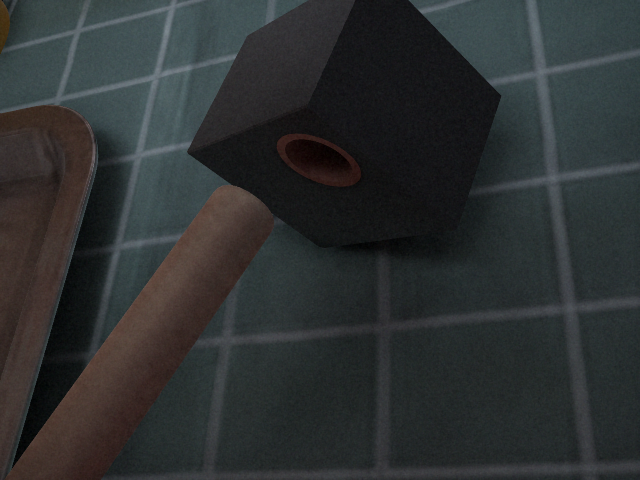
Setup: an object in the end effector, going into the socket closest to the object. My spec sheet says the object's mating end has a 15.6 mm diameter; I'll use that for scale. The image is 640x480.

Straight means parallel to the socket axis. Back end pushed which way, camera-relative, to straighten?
Toward the camera.

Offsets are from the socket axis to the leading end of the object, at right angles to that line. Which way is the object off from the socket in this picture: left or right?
left

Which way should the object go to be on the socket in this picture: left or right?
right

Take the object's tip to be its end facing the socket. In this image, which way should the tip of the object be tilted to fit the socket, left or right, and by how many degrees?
Left, 10 degrees

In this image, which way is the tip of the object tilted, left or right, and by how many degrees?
Right, 10 degrees
